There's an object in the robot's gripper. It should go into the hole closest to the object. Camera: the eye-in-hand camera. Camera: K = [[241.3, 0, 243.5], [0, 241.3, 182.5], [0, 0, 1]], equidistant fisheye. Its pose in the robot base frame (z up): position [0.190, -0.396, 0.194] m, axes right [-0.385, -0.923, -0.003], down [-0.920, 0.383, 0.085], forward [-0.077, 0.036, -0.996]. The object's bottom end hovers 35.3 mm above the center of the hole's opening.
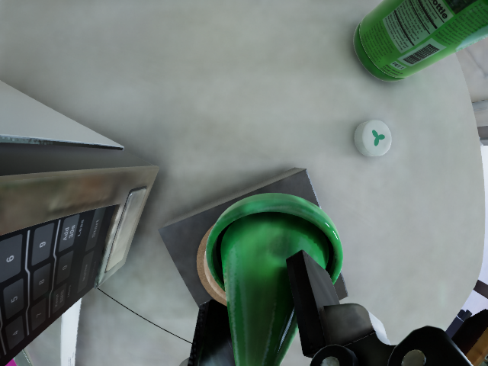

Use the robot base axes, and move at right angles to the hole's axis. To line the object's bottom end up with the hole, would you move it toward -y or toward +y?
+y
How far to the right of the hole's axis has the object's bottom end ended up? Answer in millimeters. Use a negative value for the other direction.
13
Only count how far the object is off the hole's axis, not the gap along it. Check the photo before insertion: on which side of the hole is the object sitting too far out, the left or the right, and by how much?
The right, 13 mm
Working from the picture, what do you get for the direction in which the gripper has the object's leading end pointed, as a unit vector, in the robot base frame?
[0.16, -0.26, -0.95]
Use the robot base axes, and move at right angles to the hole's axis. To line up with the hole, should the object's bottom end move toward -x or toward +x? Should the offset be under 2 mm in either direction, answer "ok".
-x
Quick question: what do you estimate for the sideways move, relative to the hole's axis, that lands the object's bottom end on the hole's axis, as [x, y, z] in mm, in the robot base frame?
[-17.9, 17.0, 0.0]
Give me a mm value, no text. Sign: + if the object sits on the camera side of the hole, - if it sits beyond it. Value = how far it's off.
21
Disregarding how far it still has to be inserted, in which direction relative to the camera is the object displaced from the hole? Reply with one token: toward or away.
toward
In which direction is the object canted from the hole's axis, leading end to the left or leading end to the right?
Right
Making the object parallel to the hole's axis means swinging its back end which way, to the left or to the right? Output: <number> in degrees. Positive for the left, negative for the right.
-13
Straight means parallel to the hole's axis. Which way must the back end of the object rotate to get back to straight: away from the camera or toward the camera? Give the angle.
Toward the camera, 13°
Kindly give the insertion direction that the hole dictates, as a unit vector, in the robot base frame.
[0.00, 0.00, -1.00]
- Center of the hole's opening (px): [254, 265]
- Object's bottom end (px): [274, 253]
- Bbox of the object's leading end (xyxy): [210, 192, 340, 298]
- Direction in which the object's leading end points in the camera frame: [0.18, -0.33, 0.93]
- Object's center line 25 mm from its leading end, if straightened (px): [281, 274]
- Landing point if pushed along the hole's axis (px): [268, 234]
